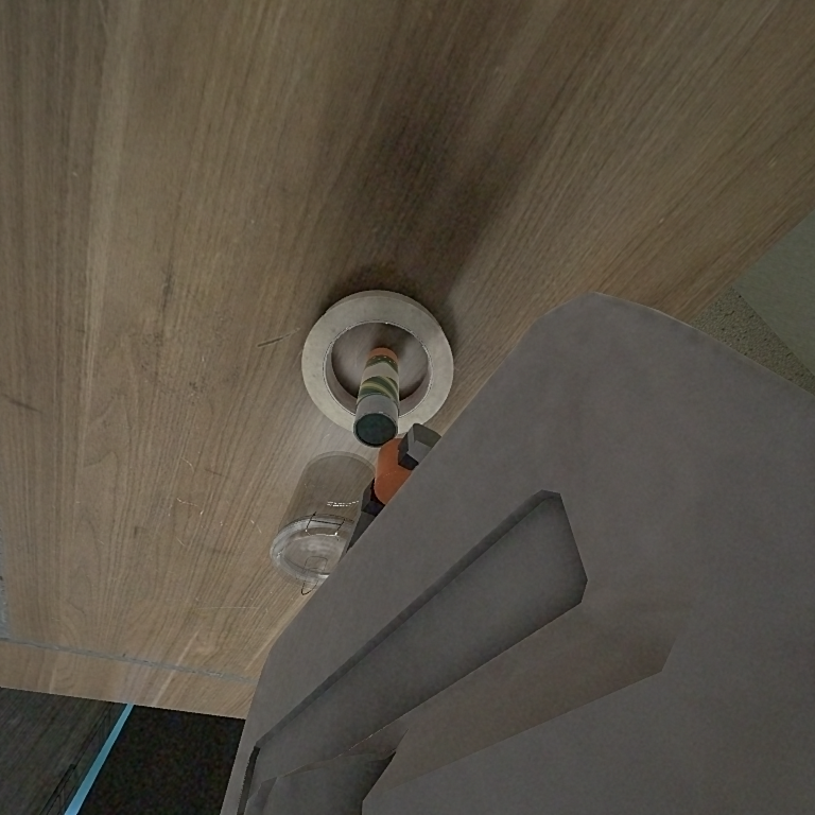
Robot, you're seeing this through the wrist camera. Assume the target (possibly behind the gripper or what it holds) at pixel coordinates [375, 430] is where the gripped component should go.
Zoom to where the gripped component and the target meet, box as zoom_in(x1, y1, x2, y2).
zoom_in(330, 400, 490, 560)
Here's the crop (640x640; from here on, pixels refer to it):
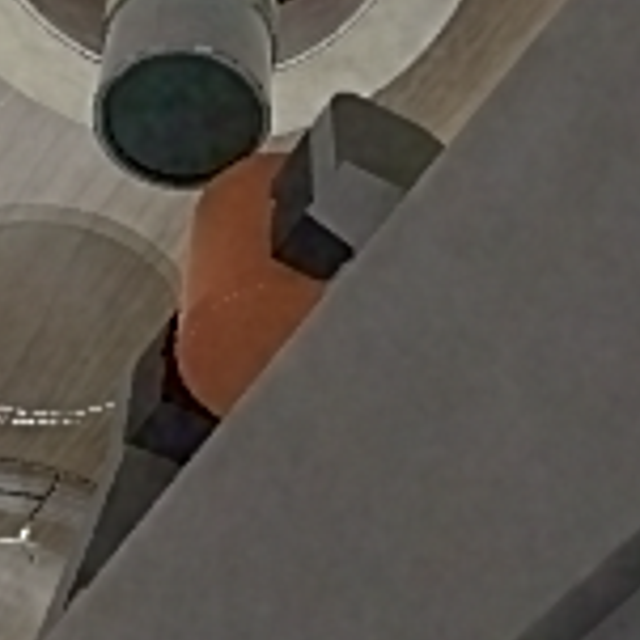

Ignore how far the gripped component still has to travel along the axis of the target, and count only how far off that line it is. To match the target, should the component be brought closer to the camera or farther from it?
Closer

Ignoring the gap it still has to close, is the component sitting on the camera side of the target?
No

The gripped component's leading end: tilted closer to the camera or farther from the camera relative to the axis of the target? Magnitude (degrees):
2° farther
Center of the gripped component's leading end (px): [288, 230]
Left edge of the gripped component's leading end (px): [191, 227]
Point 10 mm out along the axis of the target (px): [177, 166]
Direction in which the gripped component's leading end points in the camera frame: [0.00, -0.48, 0.88]
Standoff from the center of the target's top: 7.4 mm
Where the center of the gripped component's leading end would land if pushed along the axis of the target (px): [287, 196]
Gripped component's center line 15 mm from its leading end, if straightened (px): [291, 309]
